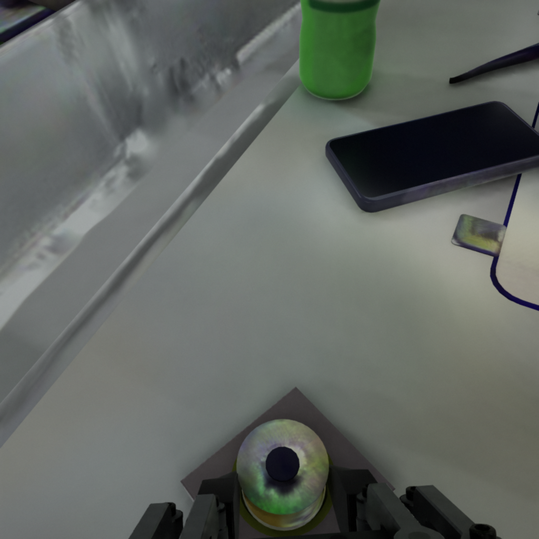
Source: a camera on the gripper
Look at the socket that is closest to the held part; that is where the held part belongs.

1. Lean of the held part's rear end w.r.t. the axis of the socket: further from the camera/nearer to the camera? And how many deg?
0°

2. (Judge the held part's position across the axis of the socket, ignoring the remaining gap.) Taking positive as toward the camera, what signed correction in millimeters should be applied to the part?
-3.0 mm

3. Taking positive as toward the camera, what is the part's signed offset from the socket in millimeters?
+3.0 mm
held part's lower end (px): (283, 484)
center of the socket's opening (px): (283, 479)
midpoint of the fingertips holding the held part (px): (282, 471)
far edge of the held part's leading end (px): (281, 443)
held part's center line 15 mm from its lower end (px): (282, 474)
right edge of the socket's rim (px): (329, 476)
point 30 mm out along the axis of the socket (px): (282, 456)
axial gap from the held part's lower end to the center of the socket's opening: 2.2 mm
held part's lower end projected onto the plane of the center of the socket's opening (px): (283, 486)
